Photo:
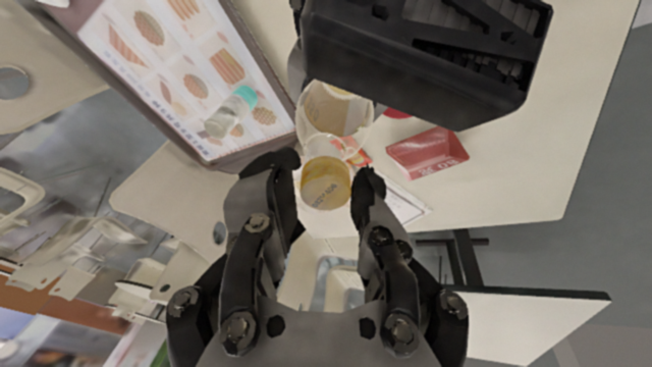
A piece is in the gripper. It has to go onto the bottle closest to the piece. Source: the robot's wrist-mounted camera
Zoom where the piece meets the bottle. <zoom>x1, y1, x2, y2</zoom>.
<zoom>270, 130, 380, 240</zoom>
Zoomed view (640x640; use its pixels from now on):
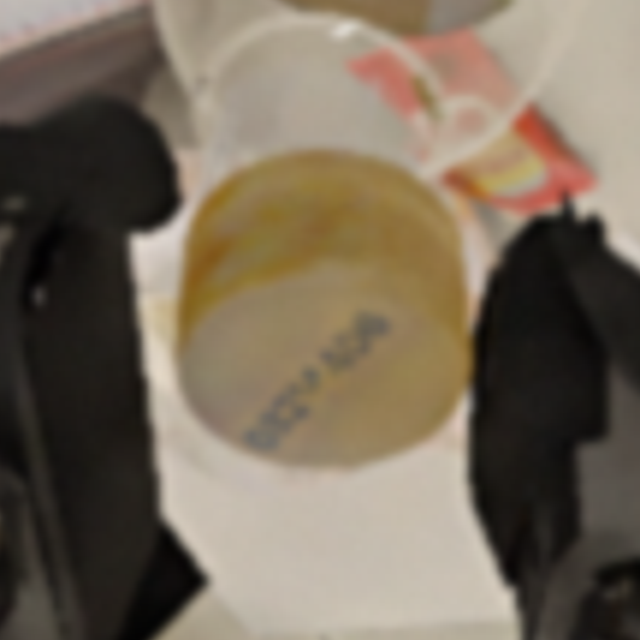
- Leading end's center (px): (323, 258)
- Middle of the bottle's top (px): (298, 221)
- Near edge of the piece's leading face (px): (352, 148)
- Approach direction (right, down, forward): [0.17, -0.72, 0.68]
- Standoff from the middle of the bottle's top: 4.5 mm
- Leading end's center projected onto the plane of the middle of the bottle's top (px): (331, 229)
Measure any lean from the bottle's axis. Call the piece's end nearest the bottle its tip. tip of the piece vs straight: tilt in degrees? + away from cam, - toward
+3°
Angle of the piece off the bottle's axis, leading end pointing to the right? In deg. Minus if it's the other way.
-9
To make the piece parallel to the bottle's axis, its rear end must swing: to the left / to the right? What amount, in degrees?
Left, 9°
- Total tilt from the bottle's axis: 10°
